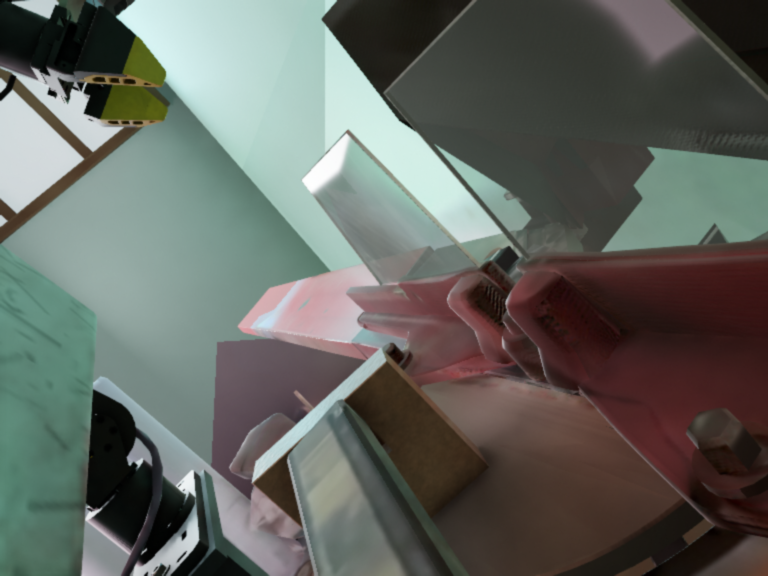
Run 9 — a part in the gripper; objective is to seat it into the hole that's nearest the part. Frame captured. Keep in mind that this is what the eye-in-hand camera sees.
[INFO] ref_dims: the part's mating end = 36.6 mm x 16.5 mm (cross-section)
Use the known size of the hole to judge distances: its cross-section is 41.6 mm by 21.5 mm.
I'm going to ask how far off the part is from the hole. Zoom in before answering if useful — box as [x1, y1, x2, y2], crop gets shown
[130, 216, 490, 576]
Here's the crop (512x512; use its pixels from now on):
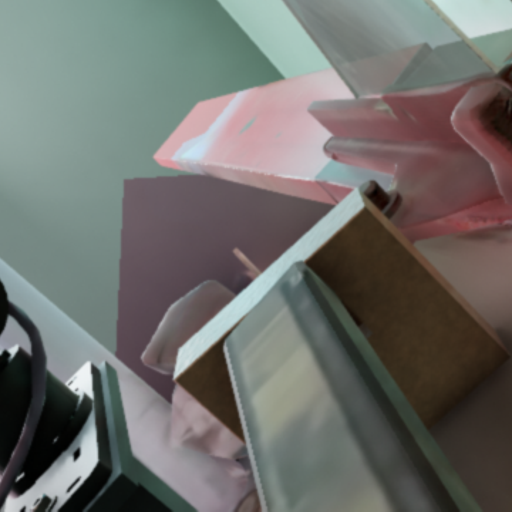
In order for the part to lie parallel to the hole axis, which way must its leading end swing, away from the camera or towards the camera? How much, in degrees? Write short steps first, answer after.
Leading end at (277, 317)
50 mm back along its center line: (321, 382)
If it were straight, that would be at (282, 406)
The difference has a component of 16.1 px towards the camera
At about 3.61 px/mm, that's 16.1 / 3.61 = 4.5 mm
Its rear end leans asin(4.5 / 50) = 5° that way, so its leading end points away from the camera
=> towards, 5°
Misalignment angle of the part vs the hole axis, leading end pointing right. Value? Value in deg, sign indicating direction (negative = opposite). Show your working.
Leading end at (277, 317)
50 mm back along its center line: (321, 382)
If it were straight, that would be at (282, 406)
The difference has a component of 41.3 px right
At about 3.99 px/mm, that's 41.3 / 3.99 = 10.4 mm
Its rear end leans asin(10.4 / 50) = 12° that way, so its leading end points left
=> -12
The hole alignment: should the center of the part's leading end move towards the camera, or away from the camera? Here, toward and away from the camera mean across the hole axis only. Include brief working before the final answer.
Leading end at (277, 317), hole at (304, 353)
Gap along the axis ≈ 4.5 mm
Pushed straight in, it lands at (277, 311)
Its miss has a component of 45.1 px towards the camera
Scale that way ≈ 2.9 px/mm
Offset = 45.1 / 2.9 = 15.6 mm
=> away
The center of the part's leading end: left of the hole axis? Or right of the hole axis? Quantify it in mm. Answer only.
left, 7.5 mm
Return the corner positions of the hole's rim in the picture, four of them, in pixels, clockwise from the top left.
(233, 374), (329, 288), (374, 332), (279, 417)
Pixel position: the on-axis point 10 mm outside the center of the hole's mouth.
(306, 369)
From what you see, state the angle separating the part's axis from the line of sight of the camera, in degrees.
23°
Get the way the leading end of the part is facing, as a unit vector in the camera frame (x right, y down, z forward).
[-0.32, -0.08, 0.94]
